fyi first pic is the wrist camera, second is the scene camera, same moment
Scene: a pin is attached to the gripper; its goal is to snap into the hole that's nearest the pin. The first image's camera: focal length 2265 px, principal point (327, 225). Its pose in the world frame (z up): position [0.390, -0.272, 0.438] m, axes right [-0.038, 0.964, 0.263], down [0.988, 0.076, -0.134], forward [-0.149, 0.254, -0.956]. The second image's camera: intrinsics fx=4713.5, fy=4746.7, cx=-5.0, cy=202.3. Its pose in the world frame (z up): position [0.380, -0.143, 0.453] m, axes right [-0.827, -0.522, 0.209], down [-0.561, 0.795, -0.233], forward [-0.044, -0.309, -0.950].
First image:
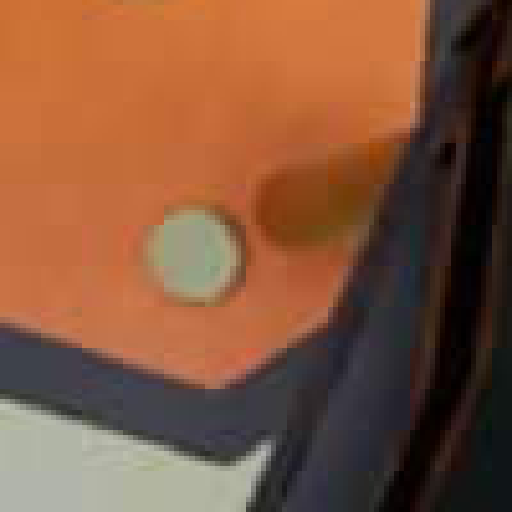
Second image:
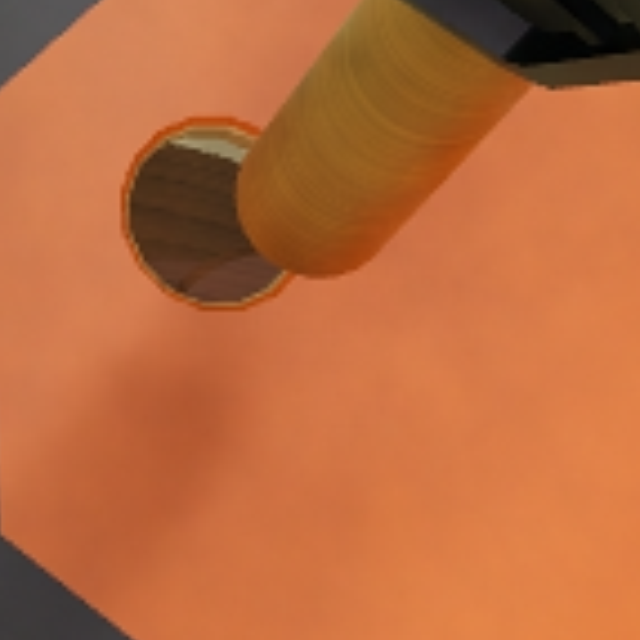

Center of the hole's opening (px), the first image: (197, 253)
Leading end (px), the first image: (290, 210)
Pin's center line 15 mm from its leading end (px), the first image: (341, 198)
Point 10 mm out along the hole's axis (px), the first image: (218, 240)
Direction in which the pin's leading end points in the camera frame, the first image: [-0.30, 0.06, 0.95]
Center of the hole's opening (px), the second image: (217, 212)
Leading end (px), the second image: (310, 204)
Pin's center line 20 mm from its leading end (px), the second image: (396, 100)
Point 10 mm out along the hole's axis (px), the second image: (267, 167)
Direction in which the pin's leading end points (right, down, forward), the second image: [-0.13, 0.23, 0.96]
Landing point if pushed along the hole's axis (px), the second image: (203, 296)
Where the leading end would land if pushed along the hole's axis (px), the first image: (239, 239)
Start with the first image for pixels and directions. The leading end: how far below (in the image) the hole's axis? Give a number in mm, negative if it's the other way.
-1.6
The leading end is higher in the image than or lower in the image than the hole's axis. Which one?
Higher
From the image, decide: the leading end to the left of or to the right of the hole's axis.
Right
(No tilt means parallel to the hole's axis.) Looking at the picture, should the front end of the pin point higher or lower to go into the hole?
lower
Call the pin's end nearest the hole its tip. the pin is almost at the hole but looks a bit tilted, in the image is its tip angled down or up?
its tip is angled up.
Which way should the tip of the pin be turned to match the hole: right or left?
Right
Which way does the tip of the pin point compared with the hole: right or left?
Left
